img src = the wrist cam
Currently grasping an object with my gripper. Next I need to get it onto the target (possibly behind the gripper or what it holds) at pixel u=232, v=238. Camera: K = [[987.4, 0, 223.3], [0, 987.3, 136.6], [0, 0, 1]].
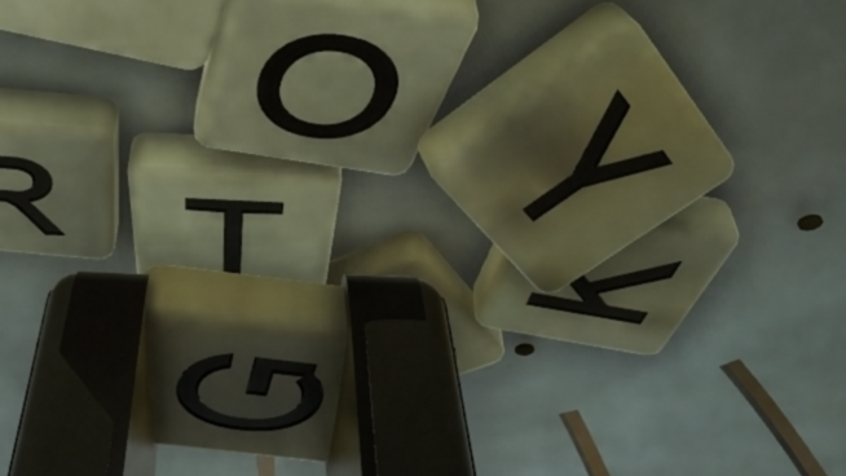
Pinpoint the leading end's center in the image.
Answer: (248, 345)
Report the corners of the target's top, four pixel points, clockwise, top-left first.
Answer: (124, 167), (345, 177), (325, 300), (135, 290)
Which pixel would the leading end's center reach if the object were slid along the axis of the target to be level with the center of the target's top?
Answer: (253, 224)
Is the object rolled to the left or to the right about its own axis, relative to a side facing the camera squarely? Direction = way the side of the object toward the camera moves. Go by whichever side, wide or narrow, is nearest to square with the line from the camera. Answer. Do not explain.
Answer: right
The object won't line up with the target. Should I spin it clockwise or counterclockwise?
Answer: Spin it 7° counterclockwise.
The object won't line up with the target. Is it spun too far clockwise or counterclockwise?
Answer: It's spun 7° too far clockwise.
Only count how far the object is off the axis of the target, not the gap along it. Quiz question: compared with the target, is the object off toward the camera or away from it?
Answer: Toward it
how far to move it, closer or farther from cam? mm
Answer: farther, 2 mm
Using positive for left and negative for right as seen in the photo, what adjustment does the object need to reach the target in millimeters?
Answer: +2 mm
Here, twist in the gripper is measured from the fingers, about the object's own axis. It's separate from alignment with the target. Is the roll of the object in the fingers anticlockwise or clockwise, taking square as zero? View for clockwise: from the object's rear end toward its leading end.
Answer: clockwise
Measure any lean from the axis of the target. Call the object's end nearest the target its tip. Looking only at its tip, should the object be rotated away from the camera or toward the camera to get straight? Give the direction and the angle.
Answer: Toward the camera, 5°
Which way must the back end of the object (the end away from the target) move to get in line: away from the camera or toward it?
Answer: Away from the camera
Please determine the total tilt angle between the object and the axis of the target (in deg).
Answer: 5
